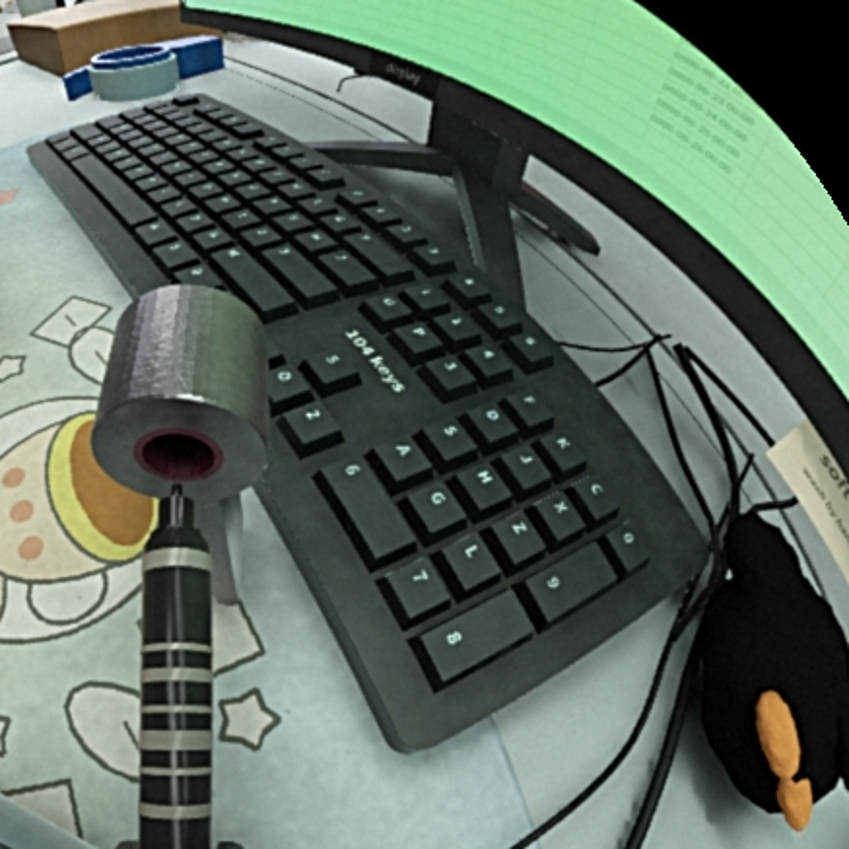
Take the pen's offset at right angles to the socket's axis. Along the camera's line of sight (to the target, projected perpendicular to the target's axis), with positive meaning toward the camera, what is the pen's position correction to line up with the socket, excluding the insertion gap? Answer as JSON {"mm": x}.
{"mm": 4.8}

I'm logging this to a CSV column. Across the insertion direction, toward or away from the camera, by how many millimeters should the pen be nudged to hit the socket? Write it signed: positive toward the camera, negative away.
4.8

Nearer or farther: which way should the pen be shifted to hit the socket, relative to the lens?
Nearer

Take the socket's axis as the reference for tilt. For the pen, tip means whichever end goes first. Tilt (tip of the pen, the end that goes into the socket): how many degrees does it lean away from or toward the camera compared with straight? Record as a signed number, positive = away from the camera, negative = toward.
-7°

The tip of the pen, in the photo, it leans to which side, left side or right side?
left
